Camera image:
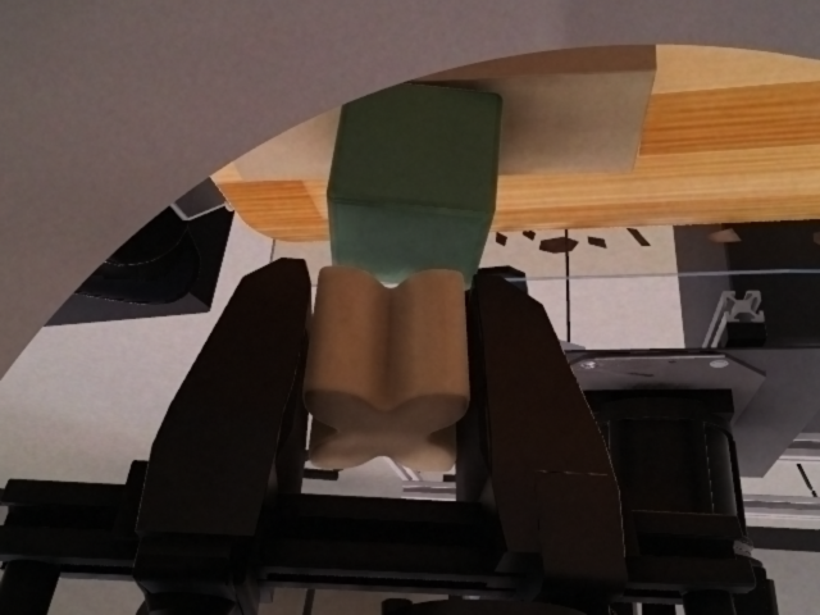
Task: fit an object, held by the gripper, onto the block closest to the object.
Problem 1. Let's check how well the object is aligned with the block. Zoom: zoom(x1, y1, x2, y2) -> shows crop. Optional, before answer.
zoom(180, 140, 570, 530)
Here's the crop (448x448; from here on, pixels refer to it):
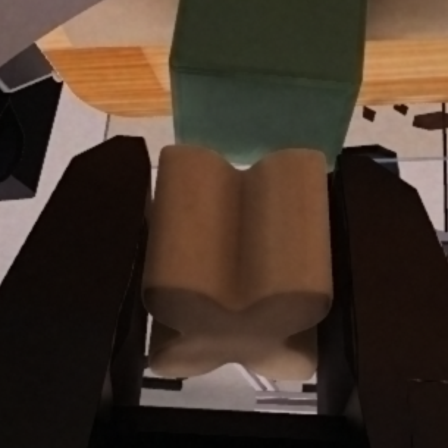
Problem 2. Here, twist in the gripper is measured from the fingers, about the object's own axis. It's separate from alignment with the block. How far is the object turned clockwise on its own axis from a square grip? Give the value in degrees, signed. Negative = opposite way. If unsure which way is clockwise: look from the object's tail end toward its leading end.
-2
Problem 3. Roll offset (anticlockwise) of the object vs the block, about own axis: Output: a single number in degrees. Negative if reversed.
1
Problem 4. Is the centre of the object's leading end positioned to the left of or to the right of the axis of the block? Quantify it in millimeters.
1.6 mm left
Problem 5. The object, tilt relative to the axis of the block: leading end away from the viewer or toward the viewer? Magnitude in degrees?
14 degrees away
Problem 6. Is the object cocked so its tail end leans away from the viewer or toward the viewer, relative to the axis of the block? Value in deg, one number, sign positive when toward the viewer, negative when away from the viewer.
14
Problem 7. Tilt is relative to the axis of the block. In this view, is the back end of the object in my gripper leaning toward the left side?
No
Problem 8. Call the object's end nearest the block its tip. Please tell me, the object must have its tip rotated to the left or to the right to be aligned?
To the right.
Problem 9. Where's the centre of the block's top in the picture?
(258, 127)
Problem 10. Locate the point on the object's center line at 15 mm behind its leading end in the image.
(237, 277)
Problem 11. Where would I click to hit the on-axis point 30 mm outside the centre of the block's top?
(239, 302)
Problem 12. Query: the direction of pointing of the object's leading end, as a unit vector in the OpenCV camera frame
[0.01, -0.76, 0.65]
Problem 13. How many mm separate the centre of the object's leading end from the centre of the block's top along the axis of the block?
13.2 mm
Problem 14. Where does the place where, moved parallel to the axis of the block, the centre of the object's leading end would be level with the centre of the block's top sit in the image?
(249, 126)
